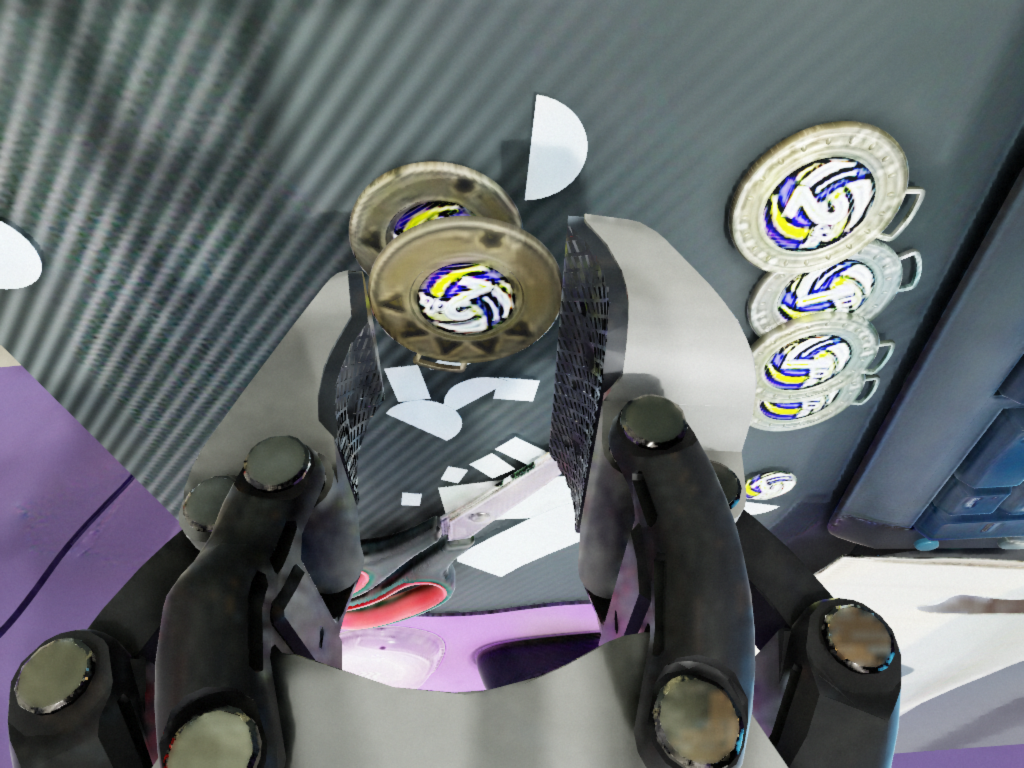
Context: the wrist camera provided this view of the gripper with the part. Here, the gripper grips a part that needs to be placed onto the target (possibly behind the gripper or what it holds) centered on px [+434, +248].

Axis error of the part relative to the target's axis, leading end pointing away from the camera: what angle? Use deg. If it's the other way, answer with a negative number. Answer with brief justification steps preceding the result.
If it were straight, the part would be seen about 44° from end-on
It's seen about 44° from end-on
Its back end leans 44 - 44 = 0°
=> 0
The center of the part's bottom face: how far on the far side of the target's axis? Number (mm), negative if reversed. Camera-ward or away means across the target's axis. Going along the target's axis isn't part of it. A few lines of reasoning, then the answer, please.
Leading end at [464, 299], target at [434, 248]
Gap along the axis ≈ 19.1 mm
Pushed straight on, it lands at [463, 237]
Its miss has a component of 11.8 px nearer to the camera
Scale that way ≈ 3.64 px/mm
Offset = 11.8 / 3.64 = 3.2 mm
=> -3.2
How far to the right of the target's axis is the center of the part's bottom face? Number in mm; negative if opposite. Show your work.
Leading end at [464, 299], target at [434, 248]
Gap along the axis ≈ 19.1 mm
Pushed straight on, it lands at [463, 237]
Its miss has a component of 28.8 px to the right
Scale that way ≈ 4.63 px/mm
Offset = 28.8 / 4.63 = 6.2 mm
=> +6.2
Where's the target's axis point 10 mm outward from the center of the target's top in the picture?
[433, 279]
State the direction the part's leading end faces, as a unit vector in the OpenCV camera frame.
[-0.05, -0.78, 0.63]
